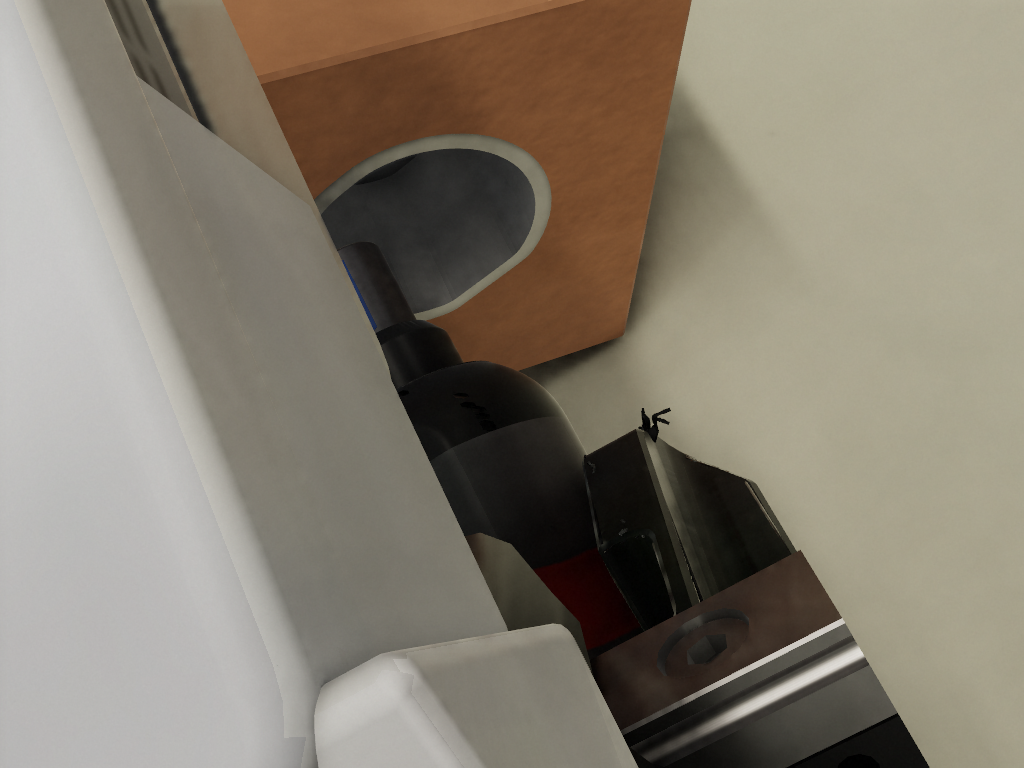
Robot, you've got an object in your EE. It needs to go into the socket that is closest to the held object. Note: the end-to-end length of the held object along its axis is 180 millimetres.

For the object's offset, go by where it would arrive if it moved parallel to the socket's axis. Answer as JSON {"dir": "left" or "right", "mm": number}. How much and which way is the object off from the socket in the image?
{"dir": "left", "mm": 12}

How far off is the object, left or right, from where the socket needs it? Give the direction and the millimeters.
12 mm left

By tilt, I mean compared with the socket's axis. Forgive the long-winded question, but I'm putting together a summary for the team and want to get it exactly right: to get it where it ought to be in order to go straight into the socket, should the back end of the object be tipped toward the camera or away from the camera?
Toward

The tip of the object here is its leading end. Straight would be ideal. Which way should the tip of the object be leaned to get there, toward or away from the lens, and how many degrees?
Away from the lens, 12°

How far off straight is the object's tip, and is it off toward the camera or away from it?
12°, toward the camera

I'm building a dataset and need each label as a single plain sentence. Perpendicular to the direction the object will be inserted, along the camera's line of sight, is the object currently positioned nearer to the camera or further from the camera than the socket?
It is positioned nearer to the camera.

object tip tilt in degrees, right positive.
-4

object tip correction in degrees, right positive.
4
